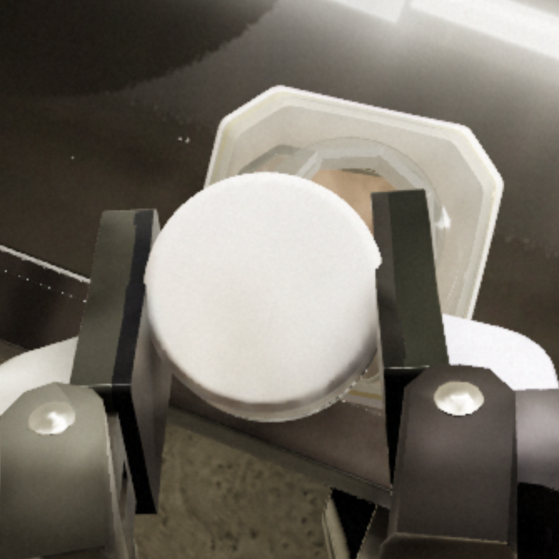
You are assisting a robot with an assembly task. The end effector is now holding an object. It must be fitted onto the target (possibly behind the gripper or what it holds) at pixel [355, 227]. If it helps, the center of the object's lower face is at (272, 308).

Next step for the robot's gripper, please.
Tilt the object's rear end 3.4 deg right and 5.1 deg down in the image, pivoting on its bottom. Shift the object 12.7 mm right and 12.5 mm up in the image. Then guide it straight on.

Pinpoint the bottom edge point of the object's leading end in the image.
(272, 423)

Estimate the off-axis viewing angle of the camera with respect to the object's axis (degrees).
6.3

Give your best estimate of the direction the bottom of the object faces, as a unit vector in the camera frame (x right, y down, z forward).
[0.08, 0.16, 0.98]

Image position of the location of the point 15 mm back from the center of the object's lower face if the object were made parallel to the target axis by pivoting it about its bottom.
(272, 308)

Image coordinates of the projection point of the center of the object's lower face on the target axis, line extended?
(363, 219)

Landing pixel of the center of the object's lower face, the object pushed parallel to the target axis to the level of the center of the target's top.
(273, 308)
